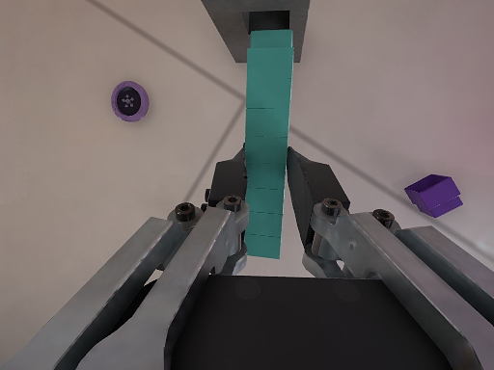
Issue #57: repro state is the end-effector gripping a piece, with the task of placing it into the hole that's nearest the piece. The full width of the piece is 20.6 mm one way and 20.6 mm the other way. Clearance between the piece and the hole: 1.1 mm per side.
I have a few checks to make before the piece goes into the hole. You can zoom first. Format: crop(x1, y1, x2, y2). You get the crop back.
crop(160, 0, 400, 240)
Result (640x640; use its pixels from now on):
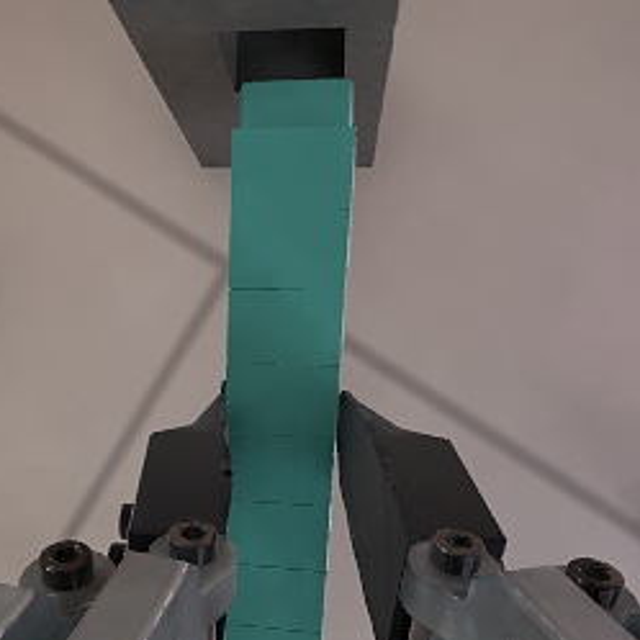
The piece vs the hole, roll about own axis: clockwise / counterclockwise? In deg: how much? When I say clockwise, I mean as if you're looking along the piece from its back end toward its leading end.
Counterclockwise, 1.4°
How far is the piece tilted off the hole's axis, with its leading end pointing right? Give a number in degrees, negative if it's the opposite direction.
-0.8
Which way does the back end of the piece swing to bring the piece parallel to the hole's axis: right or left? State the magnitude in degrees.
Left, 0.8°
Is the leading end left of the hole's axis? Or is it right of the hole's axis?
Right
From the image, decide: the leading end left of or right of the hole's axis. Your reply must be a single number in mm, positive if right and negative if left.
+3.3
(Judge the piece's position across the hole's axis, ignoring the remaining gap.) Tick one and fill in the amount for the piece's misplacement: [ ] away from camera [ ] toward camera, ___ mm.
Toward camera, 8.9 mm
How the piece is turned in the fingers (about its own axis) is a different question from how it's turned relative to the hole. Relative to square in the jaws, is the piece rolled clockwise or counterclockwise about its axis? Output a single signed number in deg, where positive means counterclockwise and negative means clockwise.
+10.5
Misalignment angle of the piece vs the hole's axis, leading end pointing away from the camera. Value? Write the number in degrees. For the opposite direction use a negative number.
-5.4
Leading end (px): [300, 99]
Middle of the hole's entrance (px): [284, 63]
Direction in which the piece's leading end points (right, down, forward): [0.03, -0.97, -0.24]
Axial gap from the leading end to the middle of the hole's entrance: 10.1 mm
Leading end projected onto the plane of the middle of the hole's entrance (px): [304, 37]
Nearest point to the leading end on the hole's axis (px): [281, 119]
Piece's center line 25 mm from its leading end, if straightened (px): [291, 244]
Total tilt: 5.5°
